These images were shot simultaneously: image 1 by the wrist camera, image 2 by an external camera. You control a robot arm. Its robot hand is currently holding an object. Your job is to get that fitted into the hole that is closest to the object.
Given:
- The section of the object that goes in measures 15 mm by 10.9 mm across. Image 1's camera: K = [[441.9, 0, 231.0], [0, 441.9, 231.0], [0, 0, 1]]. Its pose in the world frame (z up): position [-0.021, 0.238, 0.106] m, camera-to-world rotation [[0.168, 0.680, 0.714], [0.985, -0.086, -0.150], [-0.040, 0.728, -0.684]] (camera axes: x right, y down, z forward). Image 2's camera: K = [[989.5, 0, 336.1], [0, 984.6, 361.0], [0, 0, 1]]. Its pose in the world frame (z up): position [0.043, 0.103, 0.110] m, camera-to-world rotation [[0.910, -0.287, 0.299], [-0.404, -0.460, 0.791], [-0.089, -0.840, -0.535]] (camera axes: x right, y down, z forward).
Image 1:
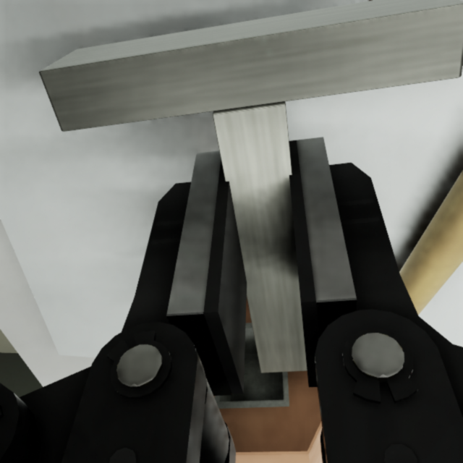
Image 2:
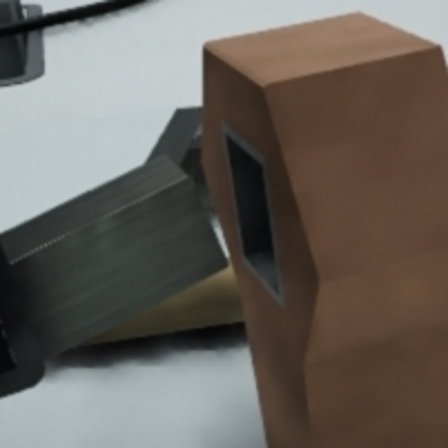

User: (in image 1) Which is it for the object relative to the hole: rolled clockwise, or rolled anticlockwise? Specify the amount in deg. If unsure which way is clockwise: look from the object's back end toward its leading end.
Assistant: 0°
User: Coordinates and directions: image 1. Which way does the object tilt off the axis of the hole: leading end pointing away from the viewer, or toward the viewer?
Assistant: toward
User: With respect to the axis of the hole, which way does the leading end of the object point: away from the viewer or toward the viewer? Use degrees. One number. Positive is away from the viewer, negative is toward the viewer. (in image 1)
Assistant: -13
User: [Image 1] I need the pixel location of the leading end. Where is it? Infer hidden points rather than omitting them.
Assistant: (284, 346)
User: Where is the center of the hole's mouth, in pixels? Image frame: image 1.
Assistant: (251, 362)
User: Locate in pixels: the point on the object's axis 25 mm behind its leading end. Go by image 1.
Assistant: (273, 261)
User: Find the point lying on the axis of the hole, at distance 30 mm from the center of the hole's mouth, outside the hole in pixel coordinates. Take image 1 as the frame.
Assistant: (230, 289)
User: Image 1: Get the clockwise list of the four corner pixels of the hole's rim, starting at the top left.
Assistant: (223, 329), (280, 326), (283, 399), (219, 401)
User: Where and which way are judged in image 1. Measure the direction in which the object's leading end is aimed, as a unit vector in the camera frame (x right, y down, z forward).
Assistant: [0.16, 0.83, 0.54]
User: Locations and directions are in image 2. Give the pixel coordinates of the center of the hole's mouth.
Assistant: (252, 214)
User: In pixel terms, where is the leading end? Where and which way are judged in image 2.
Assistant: (199, 209)
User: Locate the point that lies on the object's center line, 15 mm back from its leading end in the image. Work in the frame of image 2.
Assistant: (104, 256)
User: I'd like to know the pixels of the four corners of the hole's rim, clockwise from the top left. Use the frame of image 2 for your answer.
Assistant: (225, 133), (262, 165), (280, 297), (244, 256)
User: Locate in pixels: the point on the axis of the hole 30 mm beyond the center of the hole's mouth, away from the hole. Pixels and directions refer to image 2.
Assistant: (31, 271)
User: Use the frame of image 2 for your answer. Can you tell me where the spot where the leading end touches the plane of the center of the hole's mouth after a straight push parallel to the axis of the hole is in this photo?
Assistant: (233, 200)
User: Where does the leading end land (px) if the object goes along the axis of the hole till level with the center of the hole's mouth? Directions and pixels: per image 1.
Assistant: (286, 356)
